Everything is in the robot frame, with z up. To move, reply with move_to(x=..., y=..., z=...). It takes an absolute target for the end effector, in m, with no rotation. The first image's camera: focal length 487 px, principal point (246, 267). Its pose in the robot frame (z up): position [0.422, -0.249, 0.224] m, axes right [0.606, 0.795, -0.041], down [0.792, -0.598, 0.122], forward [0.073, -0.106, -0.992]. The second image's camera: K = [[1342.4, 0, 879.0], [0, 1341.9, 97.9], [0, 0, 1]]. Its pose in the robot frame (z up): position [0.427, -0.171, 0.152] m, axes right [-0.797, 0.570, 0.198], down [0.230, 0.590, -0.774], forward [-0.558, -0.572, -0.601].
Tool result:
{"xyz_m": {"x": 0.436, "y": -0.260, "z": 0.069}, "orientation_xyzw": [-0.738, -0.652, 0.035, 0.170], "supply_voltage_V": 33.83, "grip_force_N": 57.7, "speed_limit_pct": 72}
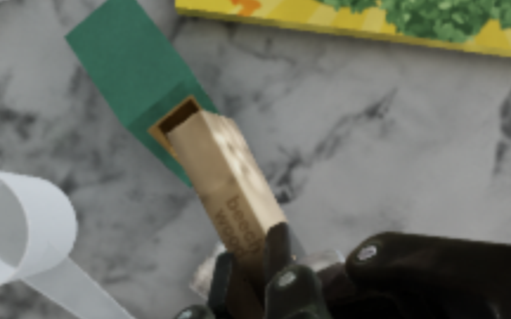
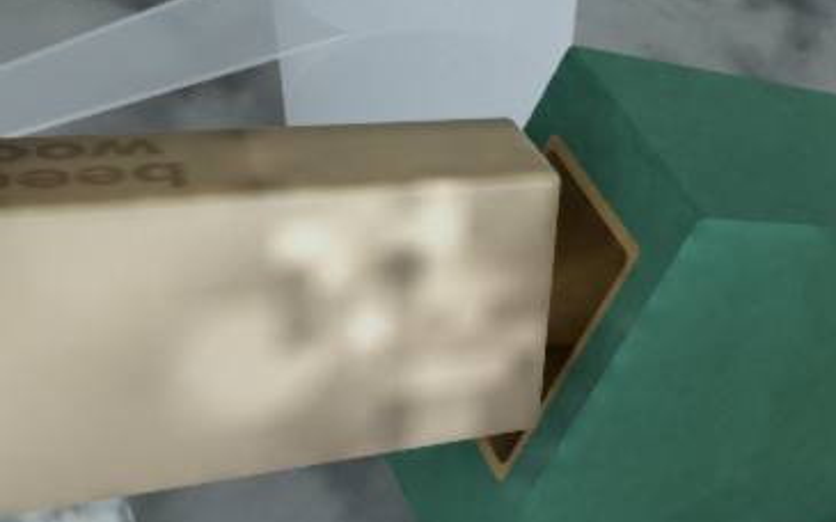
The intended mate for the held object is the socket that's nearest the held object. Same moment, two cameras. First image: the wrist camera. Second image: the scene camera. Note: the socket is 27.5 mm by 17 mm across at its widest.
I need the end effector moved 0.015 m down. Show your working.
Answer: Now at {"x": 0.436, "y": -0.260, "z": 0.069}
Move by {"x": 0.000, "y": 0.000, "z": -0.015}
x: 0.436 + 0.000 = 0.436
y: -0.260 + 0.000 = -0.260
z: 0.069 - 0.015 = 0.054
So: move_to(x=0.436, y=-0.260, z=0.054)

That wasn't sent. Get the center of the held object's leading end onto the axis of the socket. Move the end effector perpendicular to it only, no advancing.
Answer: move_to(x=0.440, y=-0.266, z=0.061)
